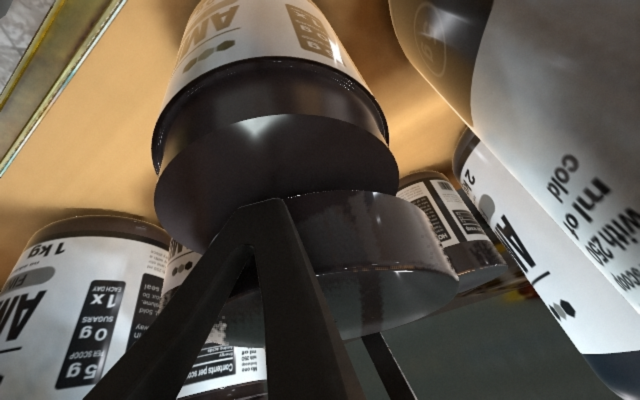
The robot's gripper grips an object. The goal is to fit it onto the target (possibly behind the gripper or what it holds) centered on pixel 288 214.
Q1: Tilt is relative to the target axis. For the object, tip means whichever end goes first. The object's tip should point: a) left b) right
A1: a
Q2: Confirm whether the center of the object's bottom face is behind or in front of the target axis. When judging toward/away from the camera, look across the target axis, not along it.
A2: behind
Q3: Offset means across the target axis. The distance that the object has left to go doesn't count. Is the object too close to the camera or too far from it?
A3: Too far
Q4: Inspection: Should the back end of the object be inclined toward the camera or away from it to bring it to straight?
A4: The back end should be inclined 2° away from the camera.
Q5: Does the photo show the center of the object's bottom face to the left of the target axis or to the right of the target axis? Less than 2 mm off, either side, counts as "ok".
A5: right
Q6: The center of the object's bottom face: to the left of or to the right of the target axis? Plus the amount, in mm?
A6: right, 9.7 mm
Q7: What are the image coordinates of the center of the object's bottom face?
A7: [322, 260]
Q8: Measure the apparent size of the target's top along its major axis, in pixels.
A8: 245 px
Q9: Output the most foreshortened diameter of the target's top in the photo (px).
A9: 147 px
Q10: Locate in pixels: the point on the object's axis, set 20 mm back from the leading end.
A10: [330, 309]
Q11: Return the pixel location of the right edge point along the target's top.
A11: [397, 193]
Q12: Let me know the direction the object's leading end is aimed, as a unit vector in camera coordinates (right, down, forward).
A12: [-0.14, -0.77, 0.62]
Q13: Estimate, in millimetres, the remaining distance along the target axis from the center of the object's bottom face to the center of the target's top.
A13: 9.6 mm
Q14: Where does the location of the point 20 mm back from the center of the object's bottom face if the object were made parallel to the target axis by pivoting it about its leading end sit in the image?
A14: [333, 308]
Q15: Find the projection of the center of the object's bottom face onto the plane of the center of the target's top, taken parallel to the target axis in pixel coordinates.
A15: [318, 241]
